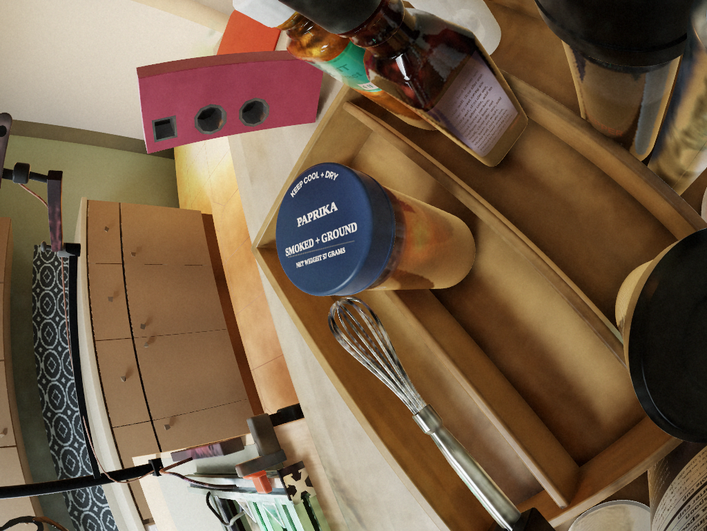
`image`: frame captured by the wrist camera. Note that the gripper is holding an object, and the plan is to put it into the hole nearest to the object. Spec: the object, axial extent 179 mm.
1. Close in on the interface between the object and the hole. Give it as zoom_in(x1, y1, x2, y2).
zoom_in(50, 20, 490, 460)
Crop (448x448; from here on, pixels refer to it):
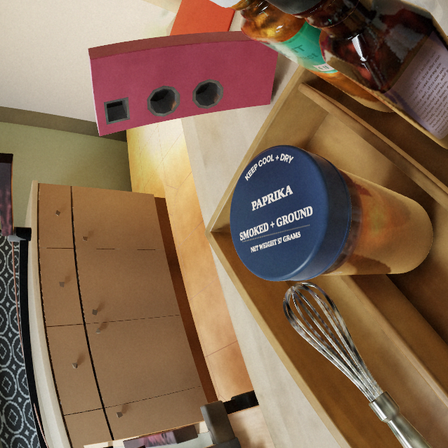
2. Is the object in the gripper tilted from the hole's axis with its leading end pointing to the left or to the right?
left
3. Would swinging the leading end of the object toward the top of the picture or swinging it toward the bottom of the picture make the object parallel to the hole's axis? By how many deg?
down, 4°
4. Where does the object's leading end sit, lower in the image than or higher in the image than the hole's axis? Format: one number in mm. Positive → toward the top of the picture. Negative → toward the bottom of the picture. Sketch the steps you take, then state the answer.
Leading end at [293, 286], hole at [163, 101]
Gap along the axis ≈ 190.5 mm
Pushed straight in, it lands at [163, 98]
Its miss has a component of 2.8 px toward the top of the picture
Scale that way ≈ 1.13 px/mm
Offset = 2.8 / 1.13 = 2.5 mm
Final answer: 2.5
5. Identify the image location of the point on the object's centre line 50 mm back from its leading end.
[369, 386]
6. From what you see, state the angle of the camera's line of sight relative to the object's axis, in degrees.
68°
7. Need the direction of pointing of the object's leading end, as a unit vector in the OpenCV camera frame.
[-0.57, -0.70, 0.42]
